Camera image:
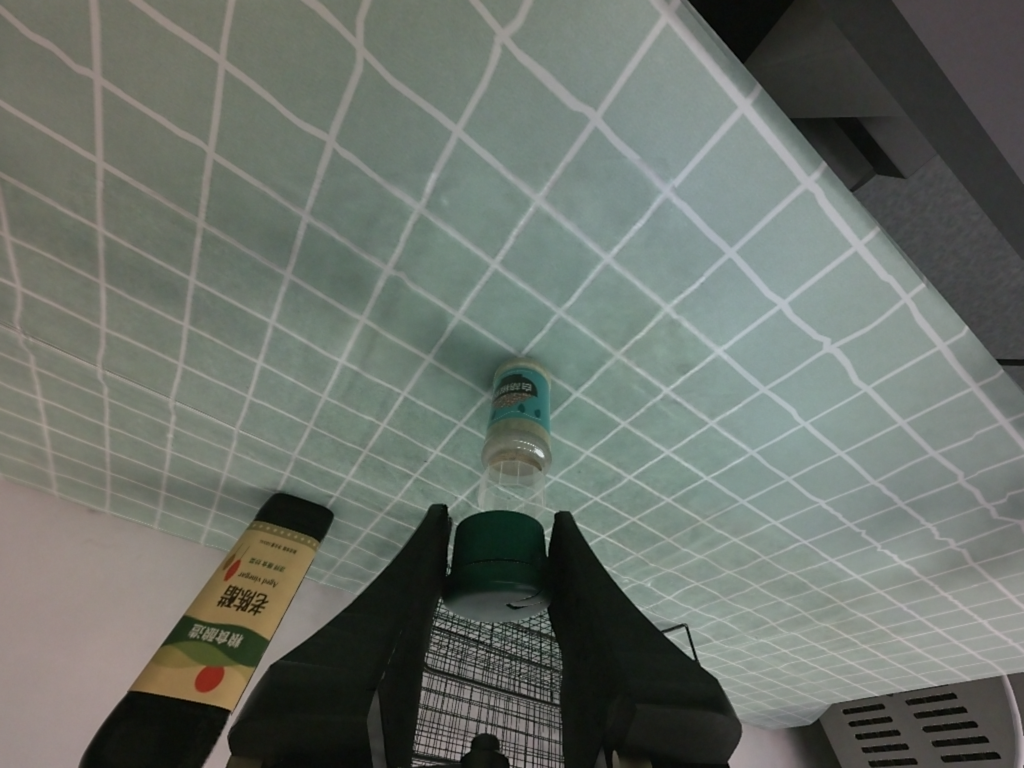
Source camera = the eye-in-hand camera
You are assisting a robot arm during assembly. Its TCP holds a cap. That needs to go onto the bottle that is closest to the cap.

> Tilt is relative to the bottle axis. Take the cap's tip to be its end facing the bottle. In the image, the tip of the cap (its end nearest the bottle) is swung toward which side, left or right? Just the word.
left

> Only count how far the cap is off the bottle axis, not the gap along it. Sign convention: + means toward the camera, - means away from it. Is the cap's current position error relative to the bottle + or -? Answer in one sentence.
The error is +.

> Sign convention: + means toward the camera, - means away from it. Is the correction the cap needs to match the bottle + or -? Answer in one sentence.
The correction is -.

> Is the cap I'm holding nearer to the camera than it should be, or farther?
It's nearer than it should be.

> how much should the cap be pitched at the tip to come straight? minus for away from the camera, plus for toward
-4°

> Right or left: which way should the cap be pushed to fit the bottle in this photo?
It should be pushed to the right.

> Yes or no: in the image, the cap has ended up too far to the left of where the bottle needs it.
Yes

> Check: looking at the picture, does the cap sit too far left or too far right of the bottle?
Too far left
